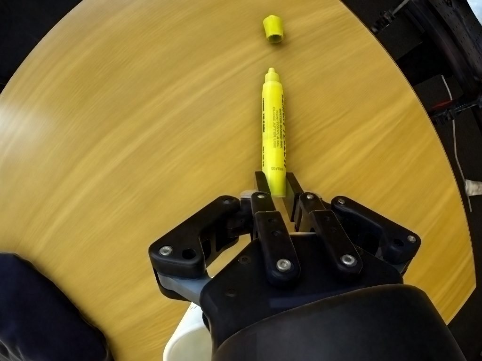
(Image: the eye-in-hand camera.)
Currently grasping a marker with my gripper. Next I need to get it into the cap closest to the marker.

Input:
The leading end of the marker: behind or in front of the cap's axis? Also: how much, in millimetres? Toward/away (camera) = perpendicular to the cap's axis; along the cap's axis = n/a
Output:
in front, 4.4 mm
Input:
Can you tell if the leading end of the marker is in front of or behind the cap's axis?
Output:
in front
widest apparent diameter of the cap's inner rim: 14 px
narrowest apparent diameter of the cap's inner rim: 7 px
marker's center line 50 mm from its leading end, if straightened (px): (277, 121)
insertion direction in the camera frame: [-0.06, -1.00, -0.03]
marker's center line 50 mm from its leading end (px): (273, 118)
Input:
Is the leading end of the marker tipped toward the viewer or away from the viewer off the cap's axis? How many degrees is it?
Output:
away, 8°
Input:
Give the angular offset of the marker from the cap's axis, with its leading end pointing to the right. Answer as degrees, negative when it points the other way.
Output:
+3
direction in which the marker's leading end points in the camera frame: [0.02, -1.00, 0.10]
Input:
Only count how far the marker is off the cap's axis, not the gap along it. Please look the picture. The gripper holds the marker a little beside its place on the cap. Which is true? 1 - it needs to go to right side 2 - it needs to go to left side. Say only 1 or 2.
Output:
1
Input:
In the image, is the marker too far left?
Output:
Yes
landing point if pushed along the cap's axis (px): (267, 36)
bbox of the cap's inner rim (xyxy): [268, 35, 282, 42]
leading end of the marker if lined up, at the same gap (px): (279, 68)
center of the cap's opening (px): (275, 38)
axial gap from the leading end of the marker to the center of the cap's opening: 34.1 mm
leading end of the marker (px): (271, 67)
